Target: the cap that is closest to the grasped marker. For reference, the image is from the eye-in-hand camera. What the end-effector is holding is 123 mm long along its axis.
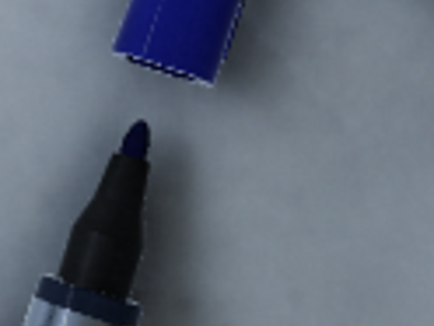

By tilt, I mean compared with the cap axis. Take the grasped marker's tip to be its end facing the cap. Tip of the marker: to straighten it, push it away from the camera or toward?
Toward

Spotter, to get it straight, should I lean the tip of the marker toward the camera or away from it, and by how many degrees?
Toward the camera, 7°

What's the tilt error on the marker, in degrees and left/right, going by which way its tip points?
2° left
